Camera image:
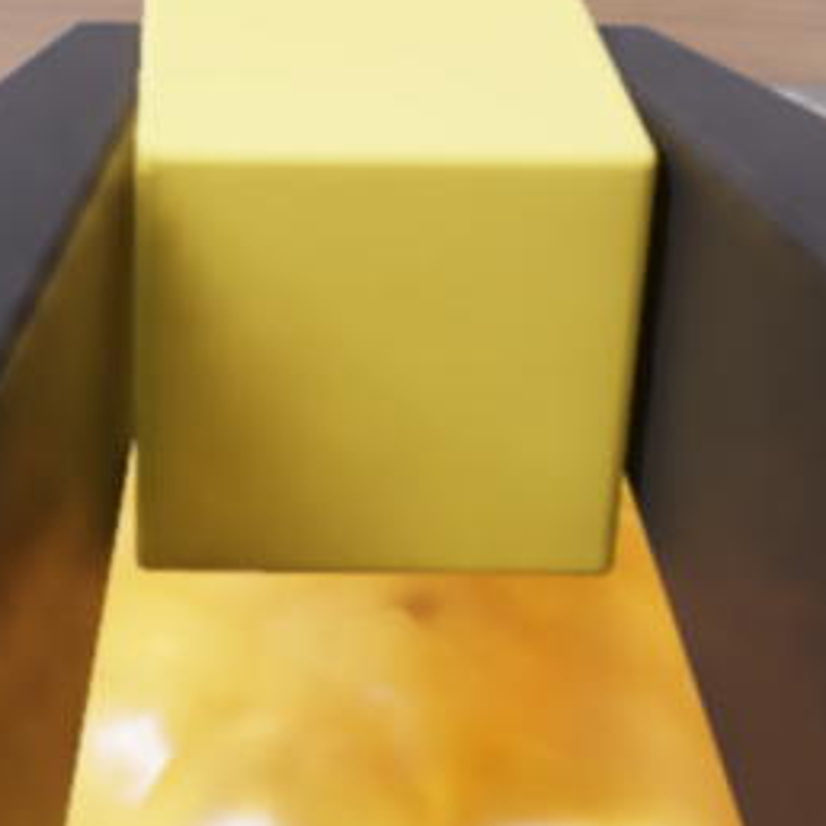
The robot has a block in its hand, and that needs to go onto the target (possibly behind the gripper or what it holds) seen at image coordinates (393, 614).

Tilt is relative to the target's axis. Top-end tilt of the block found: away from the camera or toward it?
The top end is tilted 1.5° away from the camera.
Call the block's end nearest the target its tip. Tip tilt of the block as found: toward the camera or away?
As found, the tip is tilted 1.5° toward the camera.
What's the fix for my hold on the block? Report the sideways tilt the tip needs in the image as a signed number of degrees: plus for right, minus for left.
4.7°
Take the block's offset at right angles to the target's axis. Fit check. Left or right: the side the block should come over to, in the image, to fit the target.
Right
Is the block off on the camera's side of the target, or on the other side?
the camera's side
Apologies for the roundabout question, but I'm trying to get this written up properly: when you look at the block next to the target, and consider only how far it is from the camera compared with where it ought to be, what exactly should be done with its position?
Move it farther from the camera
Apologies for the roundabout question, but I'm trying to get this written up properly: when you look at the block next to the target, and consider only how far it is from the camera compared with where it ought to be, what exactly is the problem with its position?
It's too close to the camera
